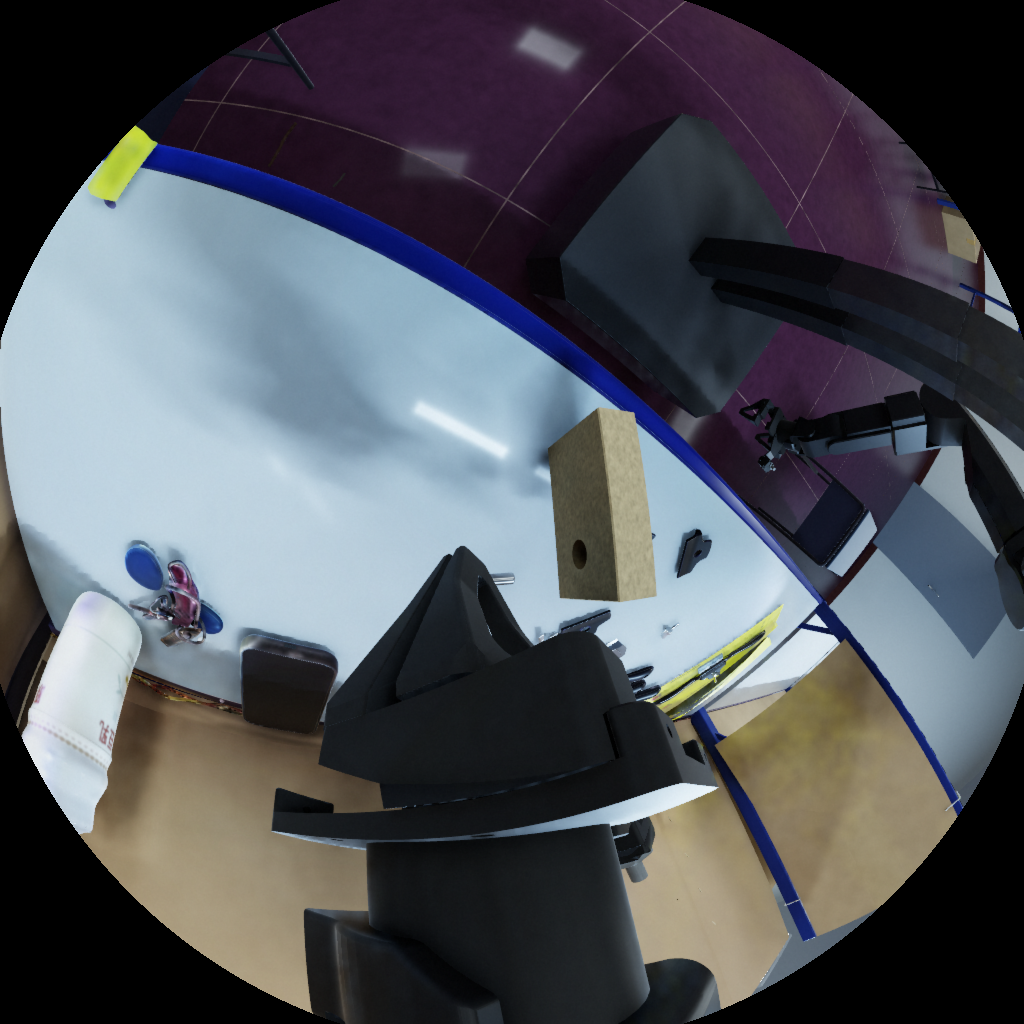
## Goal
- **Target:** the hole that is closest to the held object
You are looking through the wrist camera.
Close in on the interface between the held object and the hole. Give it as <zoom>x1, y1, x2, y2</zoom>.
<zoom>470, 520, 600, 650</zoom>
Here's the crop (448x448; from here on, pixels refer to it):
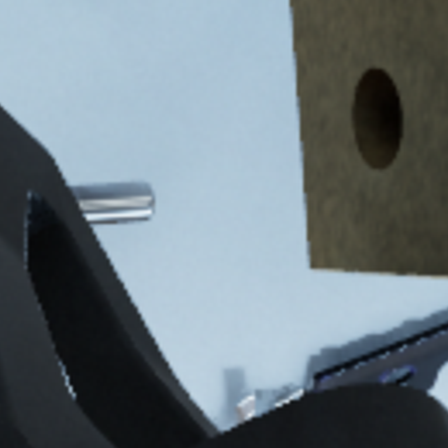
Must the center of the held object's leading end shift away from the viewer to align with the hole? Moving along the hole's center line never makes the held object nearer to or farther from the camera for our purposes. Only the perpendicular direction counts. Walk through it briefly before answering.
Leading end at [150, 200], hole at [376, 118]
Gap along the axis ≈ 28.2 mm
Pushed straight in, it lands at [360, 184]
Its miss has a component of 20.8 px away from the viewer
Scale that way ≈ 3.78 px/mm
Offset = 20.8 / 3.78 = 5.5 mm
Answer: no
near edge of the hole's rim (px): [402, 115]
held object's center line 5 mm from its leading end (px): [110, 203]
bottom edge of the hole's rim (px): [380, 170]
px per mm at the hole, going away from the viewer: 3.9
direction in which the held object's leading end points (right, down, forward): [0.96, -0.02, 0.27]
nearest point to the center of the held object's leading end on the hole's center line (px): [162, 130]
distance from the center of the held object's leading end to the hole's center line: 9.8 mm
